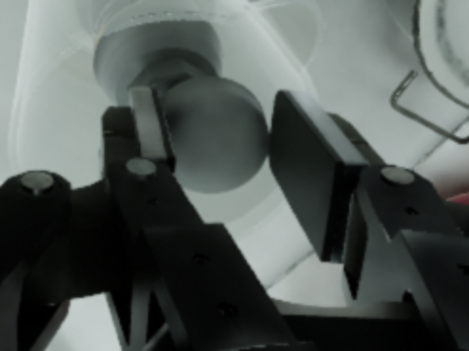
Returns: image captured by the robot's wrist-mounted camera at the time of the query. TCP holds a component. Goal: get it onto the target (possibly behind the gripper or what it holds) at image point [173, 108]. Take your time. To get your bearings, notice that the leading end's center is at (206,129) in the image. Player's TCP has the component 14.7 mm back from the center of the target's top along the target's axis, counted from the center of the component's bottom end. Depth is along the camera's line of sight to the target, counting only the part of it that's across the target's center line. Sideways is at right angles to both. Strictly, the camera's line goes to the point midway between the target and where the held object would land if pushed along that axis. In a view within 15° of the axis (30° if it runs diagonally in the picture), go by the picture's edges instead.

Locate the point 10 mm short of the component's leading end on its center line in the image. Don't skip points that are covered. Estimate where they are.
(214,149)
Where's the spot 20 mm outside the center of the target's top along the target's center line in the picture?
(189,157)
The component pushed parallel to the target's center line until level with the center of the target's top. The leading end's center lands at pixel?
(193,95)
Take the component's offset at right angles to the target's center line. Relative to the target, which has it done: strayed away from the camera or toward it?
toward
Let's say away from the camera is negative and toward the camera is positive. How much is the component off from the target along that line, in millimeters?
+2 mm
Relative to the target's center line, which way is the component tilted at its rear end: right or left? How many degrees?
0 degrees
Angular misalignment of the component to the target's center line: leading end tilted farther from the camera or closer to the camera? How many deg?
Farther, 11 degrees
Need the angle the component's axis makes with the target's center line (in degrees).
11 degrees
